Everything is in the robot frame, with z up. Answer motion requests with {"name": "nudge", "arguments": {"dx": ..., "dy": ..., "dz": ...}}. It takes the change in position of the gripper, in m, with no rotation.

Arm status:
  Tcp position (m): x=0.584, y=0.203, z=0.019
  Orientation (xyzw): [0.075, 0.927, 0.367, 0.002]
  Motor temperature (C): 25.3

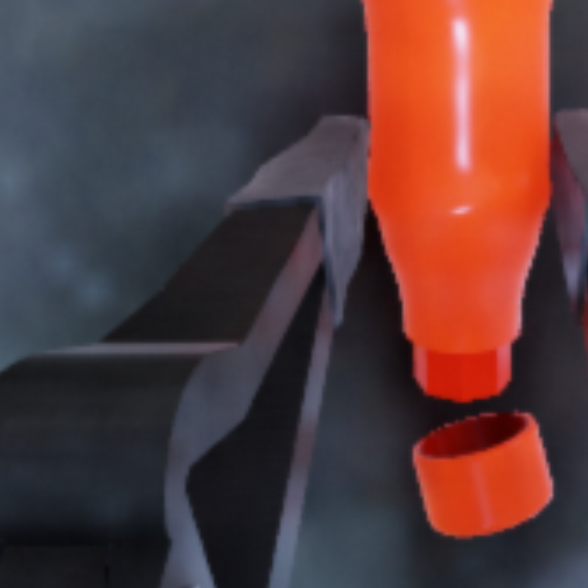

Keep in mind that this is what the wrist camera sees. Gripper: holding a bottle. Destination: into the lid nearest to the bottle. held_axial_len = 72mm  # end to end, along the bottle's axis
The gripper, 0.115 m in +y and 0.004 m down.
{"name": "nudge", "arguments": {"dx": 0.000, "dy": 0.115, "dz": -0.004}}
